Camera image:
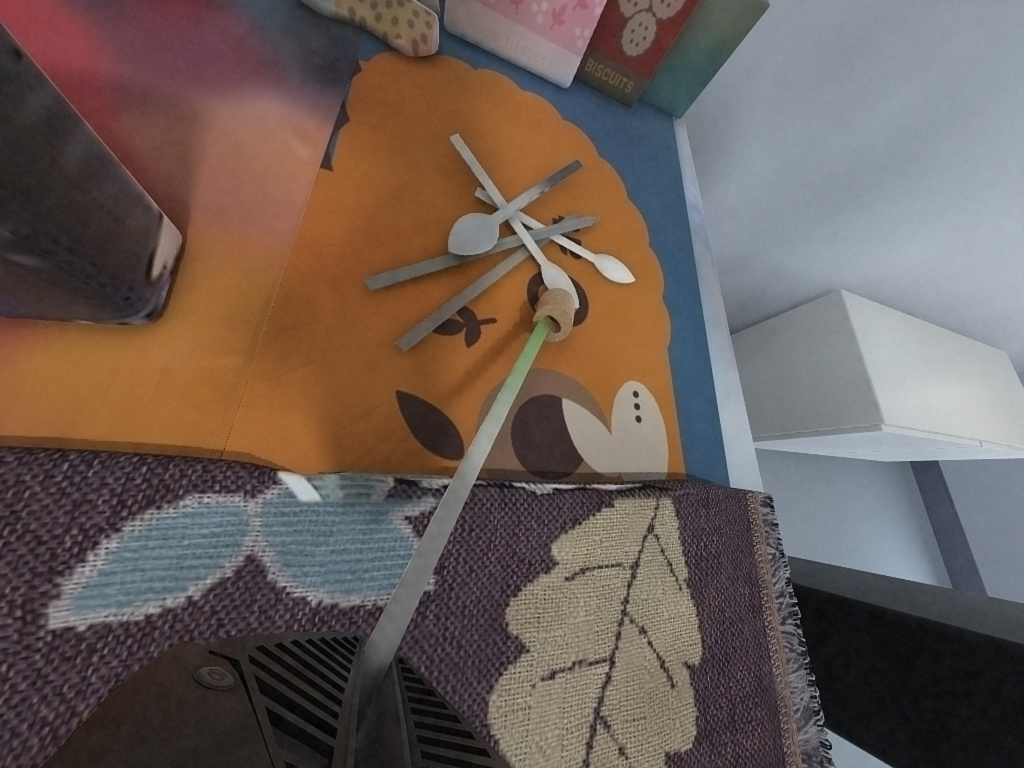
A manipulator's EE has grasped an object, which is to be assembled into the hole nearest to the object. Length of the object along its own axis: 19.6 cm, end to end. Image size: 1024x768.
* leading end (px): (544, 324)
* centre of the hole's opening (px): (552, 324)
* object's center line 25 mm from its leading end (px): (533, 345)
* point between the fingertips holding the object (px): (343, 710)
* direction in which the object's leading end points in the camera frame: [0.33, -0.64, 0.70]
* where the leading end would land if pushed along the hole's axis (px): (544, 323)
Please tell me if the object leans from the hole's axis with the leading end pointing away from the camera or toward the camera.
toward
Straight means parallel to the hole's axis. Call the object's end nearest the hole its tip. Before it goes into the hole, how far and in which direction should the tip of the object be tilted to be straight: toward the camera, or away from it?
6° away from the camera
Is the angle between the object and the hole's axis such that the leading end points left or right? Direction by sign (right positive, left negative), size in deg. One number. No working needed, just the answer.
5
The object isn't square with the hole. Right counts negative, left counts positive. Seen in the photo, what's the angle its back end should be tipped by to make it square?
-5°
